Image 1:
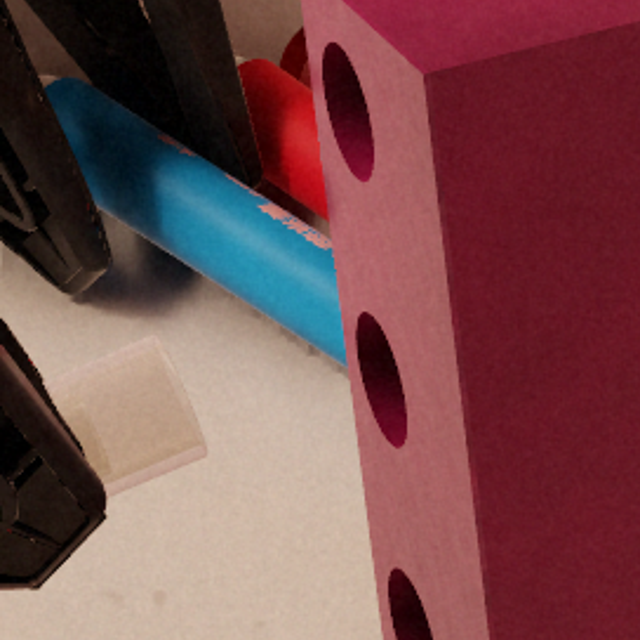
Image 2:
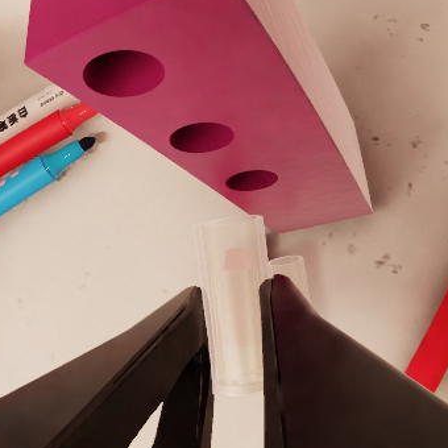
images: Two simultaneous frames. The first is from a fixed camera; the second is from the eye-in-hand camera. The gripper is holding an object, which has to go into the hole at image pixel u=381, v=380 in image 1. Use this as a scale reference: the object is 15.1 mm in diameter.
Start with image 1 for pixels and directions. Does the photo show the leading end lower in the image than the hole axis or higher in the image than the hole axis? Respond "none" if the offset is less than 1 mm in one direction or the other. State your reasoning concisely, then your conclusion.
Leading end at (181, 394), hole at (381, 380)
Gap along the axis ≈ 26.3 mm
Pushed straight in, it lands at (397, 337)
Its miss has a component of 36.8 px toward the top of the picture
Scale that way ≈ 8.61 px/mm
Offset = 36.8 / 8.61 = 4.3 mm
Final answer: higher

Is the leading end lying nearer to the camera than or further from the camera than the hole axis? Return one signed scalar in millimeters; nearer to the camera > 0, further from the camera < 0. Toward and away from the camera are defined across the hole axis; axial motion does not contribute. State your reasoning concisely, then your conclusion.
Image 1: leading end at (181, 394), hole at (381, 380)
Image 2: leading end at (227, 220), hole at (201, 138)
Let g be the gap along the axis, d the offset away from image 1's camera, and s the offset downward in image 1
s ≈ -4.3 mm
In image 1 it looks 22.3 mm out along the axis: 0.96 g + 0.27 d = 22.3
In image 2 it looks 3.8 mm across the axis (right is positive): -0.63 d + 0.78 s = 3.8
Solving: g = 26.4 mm, d = -11.4 mm
Final answer: +11.4

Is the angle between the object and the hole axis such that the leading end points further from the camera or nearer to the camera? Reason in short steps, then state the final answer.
If it were straight, the object would be seen about 77° from end-on
It's seen about 85° from end-on
Its tail end leans 85 - 77 = 8° further from the camera, so its leading end points nearer to the camera
Final answer: nearer

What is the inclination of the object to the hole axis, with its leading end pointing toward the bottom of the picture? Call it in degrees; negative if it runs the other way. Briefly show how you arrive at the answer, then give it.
Leading end at (181, 394)
10 mm back along its center line: (100, 430)
If it were straight, that would be at (97, 417)
The difference has a component of 13.2 px toward the bottom of the picture
At about 8.89 px/mm, that's 13.2 / 8.89 = 1.5 mm
Its tail end leans asin(1.5 / 10) = 9° that way, so its leading end points toward the top of the picture
Final answer: -9
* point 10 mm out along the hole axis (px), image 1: (301, 401)
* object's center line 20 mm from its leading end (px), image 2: (238, 314)
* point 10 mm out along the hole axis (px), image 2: (205, 174)
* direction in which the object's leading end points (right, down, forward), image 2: [-0.11, -0.99, 0.05]
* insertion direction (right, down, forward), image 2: [-0.07, -0.96, 0.25]
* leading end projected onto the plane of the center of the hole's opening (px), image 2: (215, 114)
